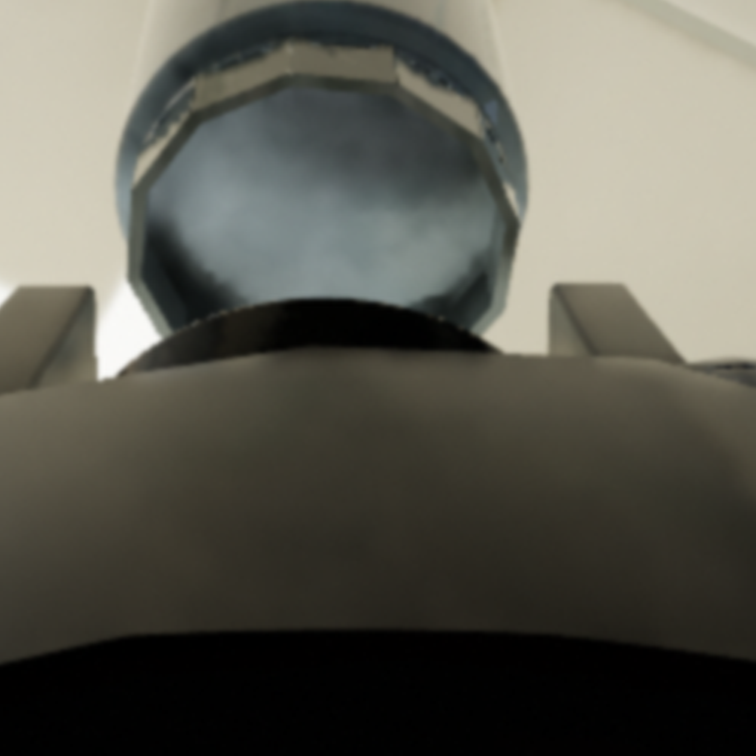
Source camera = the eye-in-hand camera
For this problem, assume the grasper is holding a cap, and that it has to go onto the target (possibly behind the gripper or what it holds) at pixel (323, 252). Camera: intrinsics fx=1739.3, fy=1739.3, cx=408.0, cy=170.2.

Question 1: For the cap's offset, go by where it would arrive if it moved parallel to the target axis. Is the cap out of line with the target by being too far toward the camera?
No

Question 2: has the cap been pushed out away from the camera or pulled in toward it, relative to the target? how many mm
pushed out away from the camera, 7 mm

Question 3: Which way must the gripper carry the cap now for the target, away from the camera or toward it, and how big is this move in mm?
Toward the camera, 7 mm.
